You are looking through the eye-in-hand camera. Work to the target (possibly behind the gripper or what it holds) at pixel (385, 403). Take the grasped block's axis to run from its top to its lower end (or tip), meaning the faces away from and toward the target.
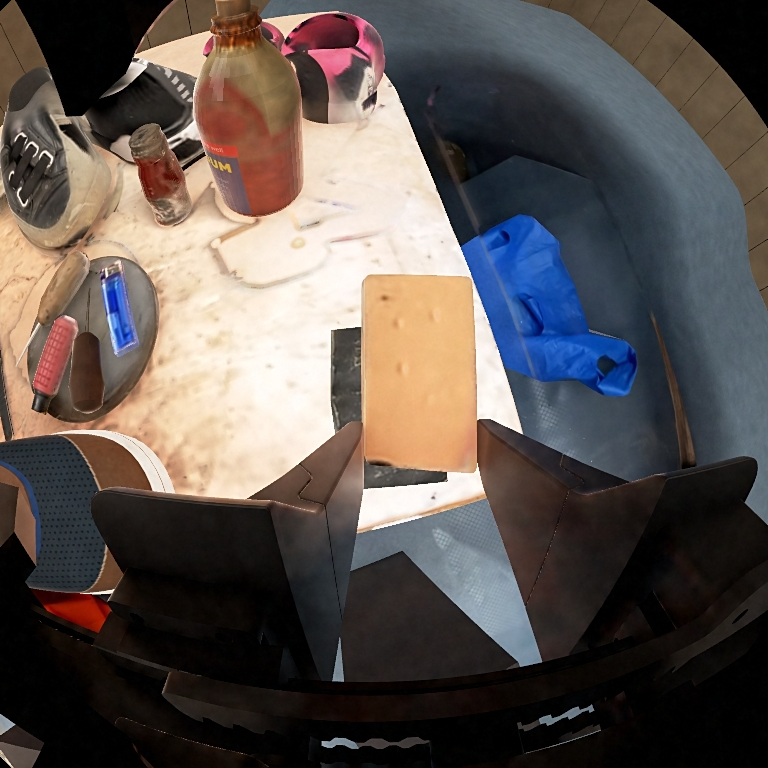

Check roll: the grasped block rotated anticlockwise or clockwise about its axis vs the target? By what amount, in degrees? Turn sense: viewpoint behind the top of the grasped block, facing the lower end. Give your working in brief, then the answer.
Across its lower end, its midline runs from (410, 279) to (414, 462)
Matched to the target, that would run from (402, 279) to (423, 461)
So it's rolled about 5° clockwise
Answer: 5° clockwise

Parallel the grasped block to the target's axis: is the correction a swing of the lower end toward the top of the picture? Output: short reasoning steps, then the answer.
Lower end at (413, 368)
10 mm back along its center line: (417, 364)
If it were straight, that would be at (420, 359)
The difference has a component of 5.1 px toward the bottom of the picture
At about 3.13 px/mm, that's 5.1 / 3.13 = 1.6 mm
Its top leans asin(1.6 / 10) = 9° that way, so its lower end points toward the top of the picture
Answer: no

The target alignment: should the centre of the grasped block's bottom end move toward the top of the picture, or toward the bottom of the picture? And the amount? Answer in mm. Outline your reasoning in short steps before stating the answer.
Lower end at (413, 368), target at (385, 403)
Gap along the axis ≈ 114.0 mm
Pushed straight on, it lands at (373, 418)
Its miss has a component of 15.7 px toward the bottom of the picture
Scale that way ≈ 1.56 px/mm
Offset = 15.7 / 1.56 = 10.1 mm
Answer: 10.1 mm up

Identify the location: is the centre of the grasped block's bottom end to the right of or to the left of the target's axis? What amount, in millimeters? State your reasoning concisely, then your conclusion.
Lower end at (413, 368), target at (385, 403)
Gap along the axis ≈ 114.0 mm
Pushed straight on, it lands at (373, 418)
Its miss has a component of 11.6 px to the left
Scale that way ≈ 1.57 px/mm
Offset = 11.6 / 1.57 = 7.4 mm
Answer: 7.4 mm left

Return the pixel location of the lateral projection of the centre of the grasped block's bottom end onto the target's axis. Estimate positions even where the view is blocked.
(433, 341)
